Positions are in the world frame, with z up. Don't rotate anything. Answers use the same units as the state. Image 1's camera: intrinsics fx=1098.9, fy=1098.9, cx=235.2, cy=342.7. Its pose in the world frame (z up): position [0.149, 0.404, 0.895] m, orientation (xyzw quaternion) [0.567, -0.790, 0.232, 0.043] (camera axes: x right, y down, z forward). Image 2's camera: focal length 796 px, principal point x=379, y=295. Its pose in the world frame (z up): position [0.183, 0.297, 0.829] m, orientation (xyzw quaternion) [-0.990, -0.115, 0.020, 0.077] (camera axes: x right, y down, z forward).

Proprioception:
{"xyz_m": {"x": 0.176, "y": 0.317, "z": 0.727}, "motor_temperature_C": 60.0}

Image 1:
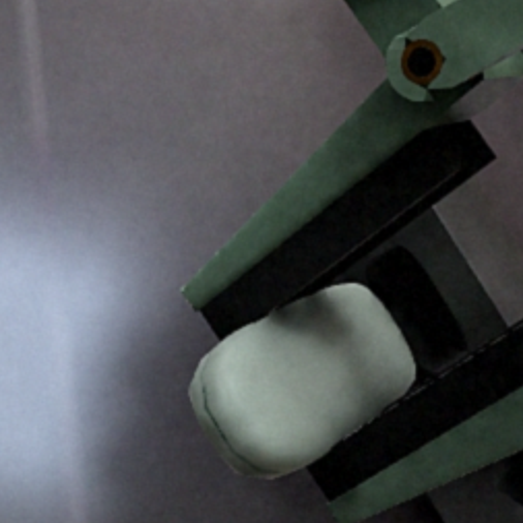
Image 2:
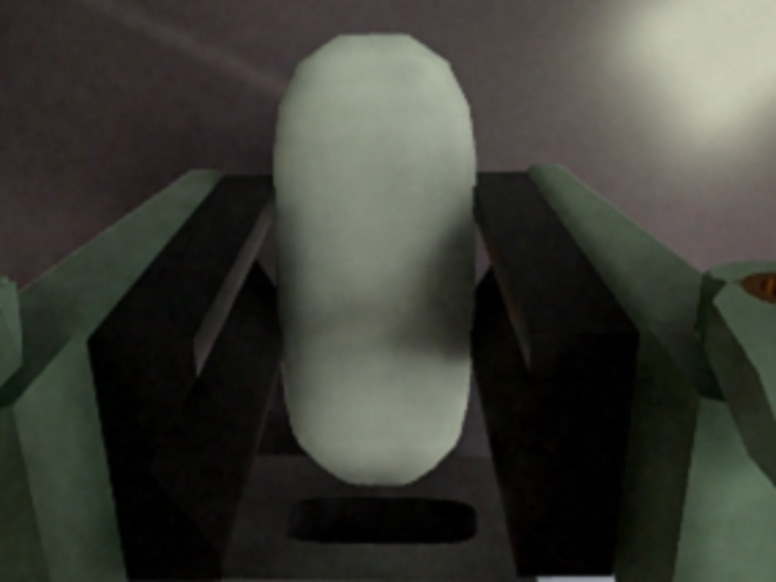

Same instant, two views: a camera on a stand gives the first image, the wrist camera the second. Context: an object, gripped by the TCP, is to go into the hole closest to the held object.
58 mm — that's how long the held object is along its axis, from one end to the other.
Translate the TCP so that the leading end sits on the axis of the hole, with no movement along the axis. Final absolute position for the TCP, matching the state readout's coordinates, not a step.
{"x": 0.177, "y": 0.315, "z": 0.732}
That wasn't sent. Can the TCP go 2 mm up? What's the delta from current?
{"x": 0.000, "y": 0.000, "z": 0.002}
